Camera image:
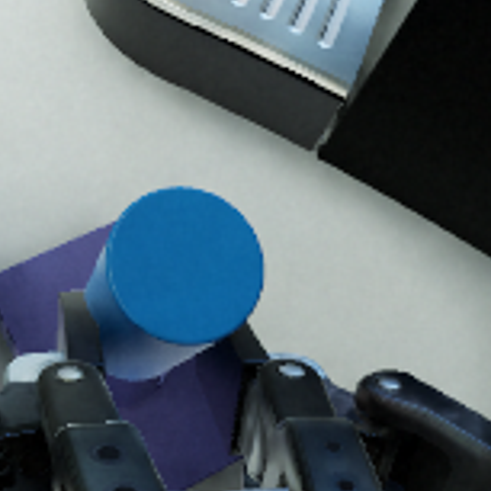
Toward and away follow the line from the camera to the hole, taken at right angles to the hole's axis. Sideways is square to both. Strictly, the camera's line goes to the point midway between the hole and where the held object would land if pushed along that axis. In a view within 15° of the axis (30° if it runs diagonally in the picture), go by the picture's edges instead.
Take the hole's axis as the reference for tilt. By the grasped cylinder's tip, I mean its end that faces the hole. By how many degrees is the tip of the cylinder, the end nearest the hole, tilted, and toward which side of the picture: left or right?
4.1° to the left
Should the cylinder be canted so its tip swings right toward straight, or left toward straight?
Right
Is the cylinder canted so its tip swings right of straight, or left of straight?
Left
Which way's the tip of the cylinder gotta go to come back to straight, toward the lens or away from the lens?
Toward
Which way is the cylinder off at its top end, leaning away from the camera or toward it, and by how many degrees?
Toward the camera, 6.9°
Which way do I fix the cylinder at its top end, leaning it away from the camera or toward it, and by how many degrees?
Away from the camera, 6.9°
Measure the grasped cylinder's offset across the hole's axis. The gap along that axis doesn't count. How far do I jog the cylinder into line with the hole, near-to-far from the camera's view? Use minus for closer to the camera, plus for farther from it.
-2.8 mm
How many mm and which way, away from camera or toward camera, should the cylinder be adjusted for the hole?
2.8 mm toward the camera.
